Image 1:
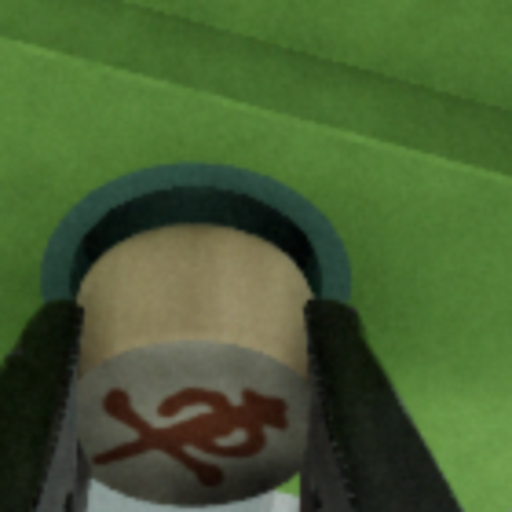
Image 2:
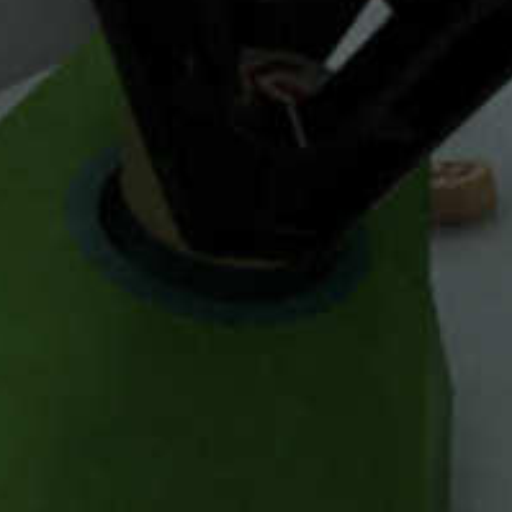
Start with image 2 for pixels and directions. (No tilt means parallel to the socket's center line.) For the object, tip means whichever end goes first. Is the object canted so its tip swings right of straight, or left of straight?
Right
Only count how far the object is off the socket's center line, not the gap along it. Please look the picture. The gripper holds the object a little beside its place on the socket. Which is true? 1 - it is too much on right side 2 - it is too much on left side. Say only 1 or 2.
1
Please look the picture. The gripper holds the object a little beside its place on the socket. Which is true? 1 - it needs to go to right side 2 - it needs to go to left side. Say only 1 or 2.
2
